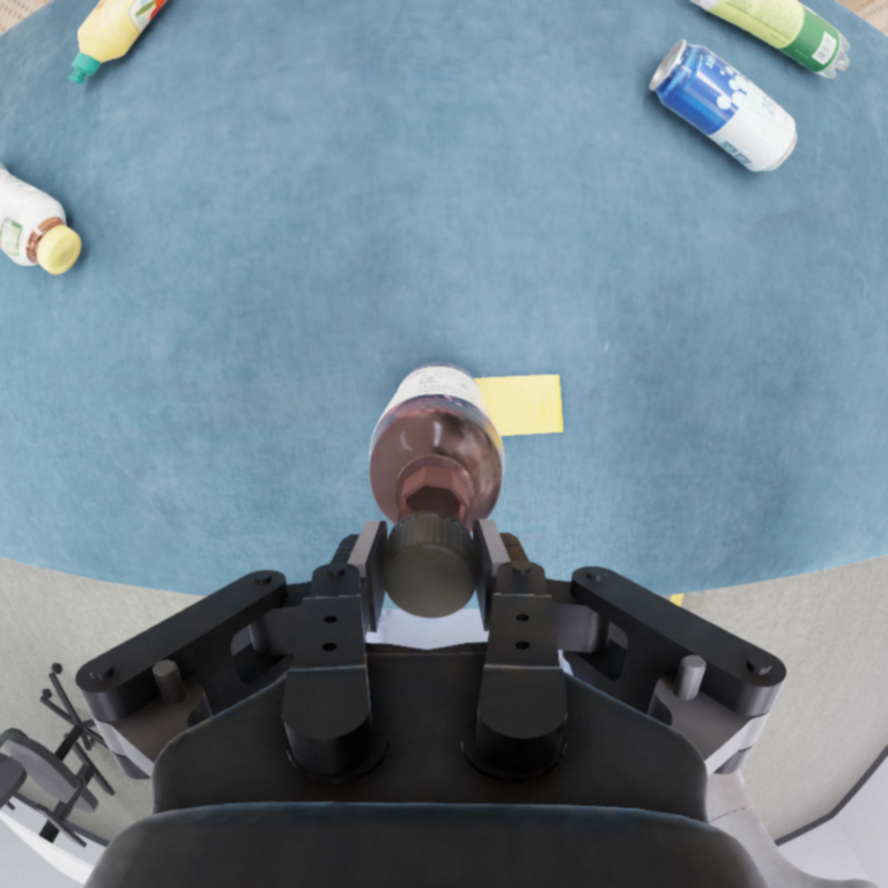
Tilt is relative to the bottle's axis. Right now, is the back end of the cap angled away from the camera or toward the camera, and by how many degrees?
Away from the camera, 4 degrees
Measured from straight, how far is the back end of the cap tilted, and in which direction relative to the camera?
4°, away from the camera
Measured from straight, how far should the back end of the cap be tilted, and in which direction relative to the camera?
4°, toward the camera
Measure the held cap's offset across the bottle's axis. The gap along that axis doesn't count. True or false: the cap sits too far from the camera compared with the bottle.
True
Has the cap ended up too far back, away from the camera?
Yes
